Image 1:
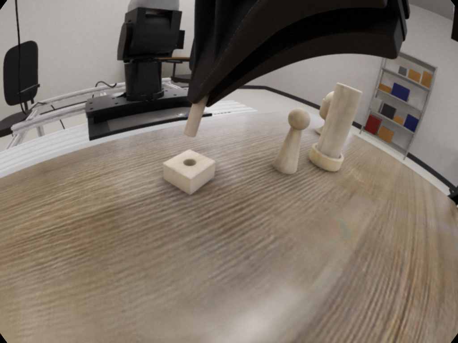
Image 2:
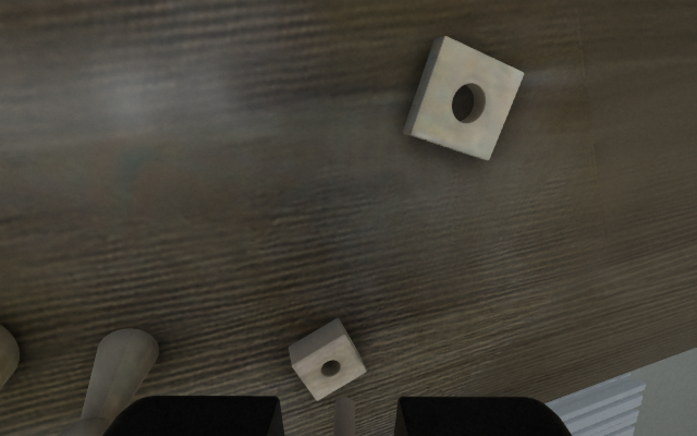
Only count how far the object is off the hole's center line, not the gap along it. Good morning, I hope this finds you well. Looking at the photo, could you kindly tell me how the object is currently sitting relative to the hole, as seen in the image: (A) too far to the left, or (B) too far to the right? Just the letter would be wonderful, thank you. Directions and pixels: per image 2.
B
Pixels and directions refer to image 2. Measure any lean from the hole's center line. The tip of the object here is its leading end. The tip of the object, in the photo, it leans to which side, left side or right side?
right
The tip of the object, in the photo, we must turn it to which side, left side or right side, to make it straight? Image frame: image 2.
left
